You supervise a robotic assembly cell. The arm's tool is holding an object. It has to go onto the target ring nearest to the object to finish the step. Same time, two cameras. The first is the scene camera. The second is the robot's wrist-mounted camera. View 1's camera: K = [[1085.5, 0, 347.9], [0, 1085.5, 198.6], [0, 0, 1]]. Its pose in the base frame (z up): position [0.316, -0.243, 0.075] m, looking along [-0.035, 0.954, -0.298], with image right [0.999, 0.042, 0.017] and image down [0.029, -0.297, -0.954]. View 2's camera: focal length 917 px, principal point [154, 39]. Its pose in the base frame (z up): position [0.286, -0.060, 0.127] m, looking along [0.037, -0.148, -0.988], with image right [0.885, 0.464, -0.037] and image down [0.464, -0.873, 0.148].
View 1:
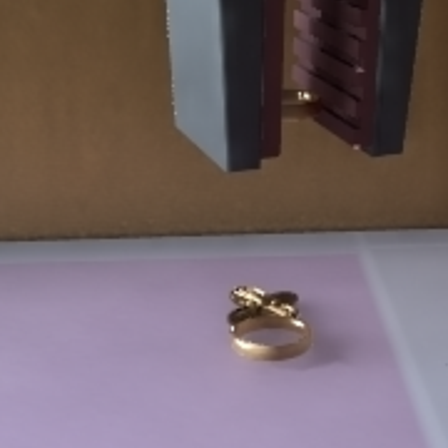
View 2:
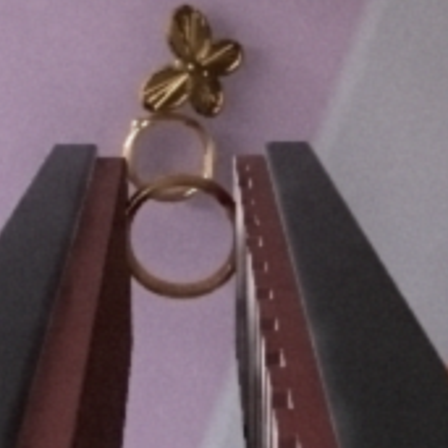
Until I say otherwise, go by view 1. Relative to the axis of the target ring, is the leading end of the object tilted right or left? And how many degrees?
0°
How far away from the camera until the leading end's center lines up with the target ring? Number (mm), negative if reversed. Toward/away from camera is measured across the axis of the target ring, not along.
-2.9
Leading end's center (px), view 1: [280, 112]
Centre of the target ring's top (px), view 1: [269, 330]
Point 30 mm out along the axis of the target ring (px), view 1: [268, 138]
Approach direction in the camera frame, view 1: [-0.02, 0.95, 0.30]
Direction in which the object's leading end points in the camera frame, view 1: [-0.02, 0.95, 0.30]
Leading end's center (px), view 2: [185, 230]
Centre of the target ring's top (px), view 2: [166, 158]
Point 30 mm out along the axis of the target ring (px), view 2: [159, 238]
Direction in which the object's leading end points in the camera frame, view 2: [0.03, -0.15, 0.99]
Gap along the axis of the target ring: 33.2 mm
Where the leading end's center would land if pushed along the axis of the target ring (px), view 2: [186, 143]
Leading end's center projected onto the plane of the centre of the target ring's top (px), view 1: [280, 322]
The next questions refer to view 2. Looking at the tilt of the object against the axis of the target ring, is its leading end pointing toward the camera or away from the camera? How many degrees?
0°
